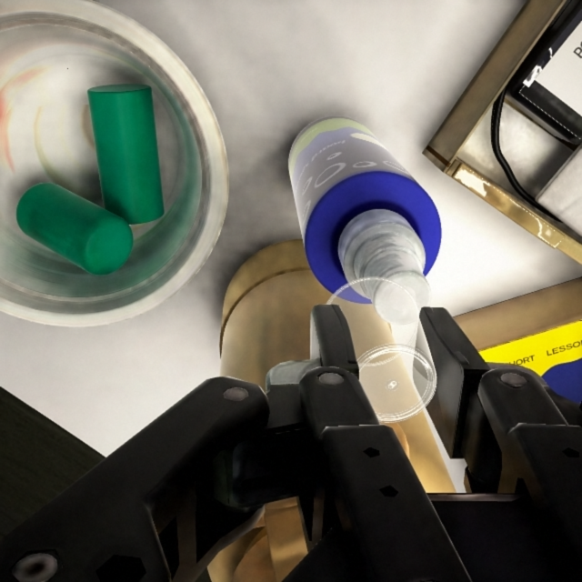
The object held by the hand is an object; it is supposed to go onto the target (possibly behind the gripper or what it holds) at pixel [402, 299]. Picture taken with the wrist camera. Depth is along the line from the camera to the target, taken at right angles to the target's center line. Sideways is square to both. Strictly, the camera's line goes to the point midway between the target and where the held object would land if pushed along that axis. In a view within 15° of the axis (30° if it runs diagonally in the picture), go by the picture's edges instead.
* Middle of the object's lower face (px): (370, 322)
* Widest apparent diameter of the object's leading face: 100 px
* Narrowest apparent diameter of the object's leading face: 88 px
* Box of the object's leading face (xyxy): [320, 276, 419, 365]
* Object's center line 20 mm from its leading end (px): (382, 357)
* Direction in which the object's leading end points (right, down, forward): [-0.05, -0.40, 0.92]
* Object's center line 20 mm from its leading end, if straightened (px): (382, 357)
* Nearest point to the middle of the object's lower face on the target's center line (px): (411, 317)
